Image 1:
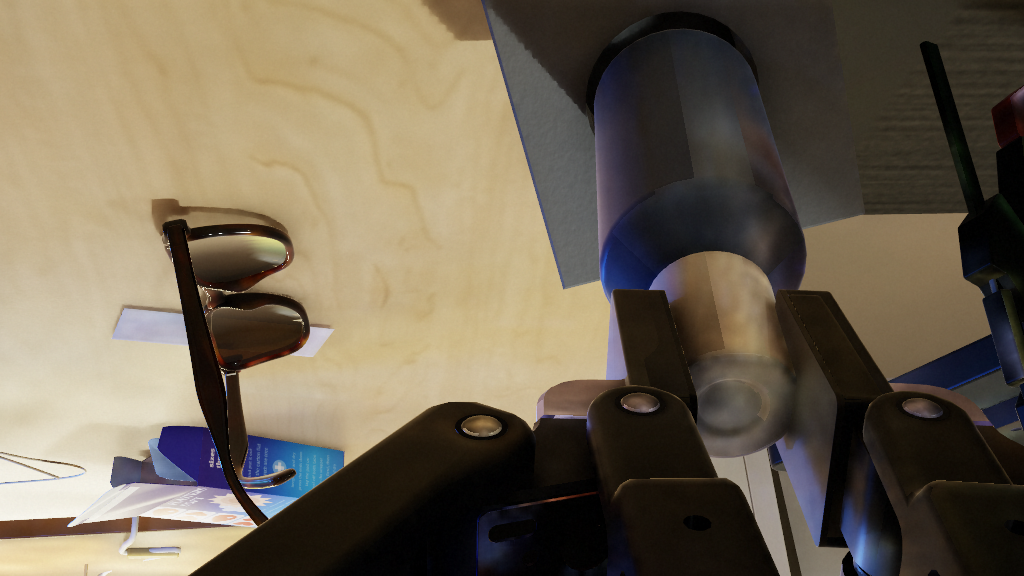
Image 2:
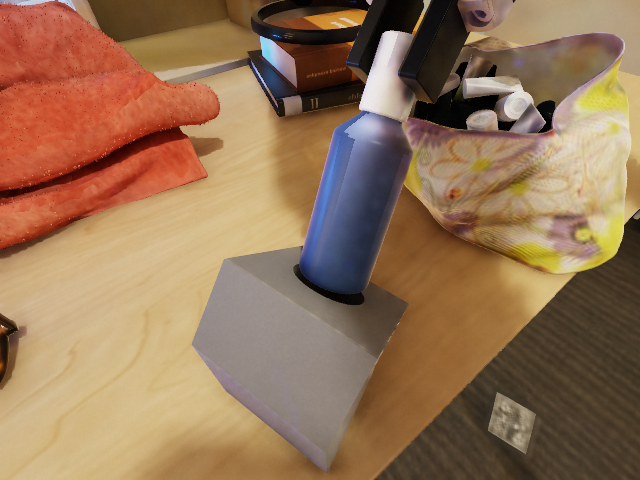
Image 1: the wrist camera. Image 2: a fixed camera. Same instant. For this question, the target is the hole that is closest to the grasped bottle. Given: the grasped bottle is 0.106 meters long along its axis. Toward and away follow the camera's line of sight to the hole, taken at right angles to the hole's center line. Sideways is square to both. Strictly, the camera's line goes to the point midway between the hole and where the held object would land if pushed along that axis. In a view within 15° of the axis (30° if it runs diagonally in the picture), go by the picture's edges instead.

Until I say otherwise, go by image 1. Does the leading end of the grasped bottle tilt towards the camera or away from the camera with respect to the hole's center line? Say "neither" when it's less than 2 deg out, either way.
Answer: towards

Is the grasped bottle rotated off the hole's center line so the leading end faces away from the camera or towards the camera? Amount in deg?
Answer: 8.3 deg towards

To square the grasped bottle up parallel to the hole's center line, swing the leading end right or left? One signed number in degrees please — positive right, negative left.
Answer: -6.3

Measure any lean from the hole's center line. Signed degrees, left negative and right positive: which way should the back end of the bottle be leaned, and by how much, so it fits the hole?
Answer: +6.3°

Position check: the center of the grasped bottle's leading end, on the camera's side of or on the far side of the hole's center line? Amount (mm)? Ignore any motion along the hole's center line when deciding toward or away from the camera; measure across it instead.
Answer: 0 mm

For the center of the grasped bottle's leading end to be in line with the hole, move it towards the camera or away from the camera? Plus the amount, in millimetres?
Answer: 0 mm
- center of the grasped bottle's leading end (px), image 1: (674, 100)
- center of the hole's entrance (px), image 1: (672, 97)
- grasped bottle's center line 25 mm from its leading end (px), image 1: (685, 152)
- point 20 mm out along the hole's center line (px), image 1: (684, 121)
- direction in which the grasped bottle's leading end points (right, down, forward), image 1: [0.03, -0.56, 0.83]
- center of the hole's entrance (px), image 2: (329, 282)
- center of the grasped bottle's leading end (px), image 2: (332, 276)
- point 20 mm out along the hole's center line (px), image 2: (345, 247)
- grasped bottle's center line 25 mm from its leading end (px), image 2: (347, 230)
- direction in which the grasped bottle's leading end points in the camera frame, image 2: [-0.27, 0.90, 0.35]
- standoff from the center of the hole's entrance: 4 mm
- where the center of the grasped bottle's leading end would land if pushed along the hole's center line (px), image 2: (329, 282)
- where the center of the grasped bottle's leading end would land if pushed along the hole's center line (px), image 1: (672, 95)
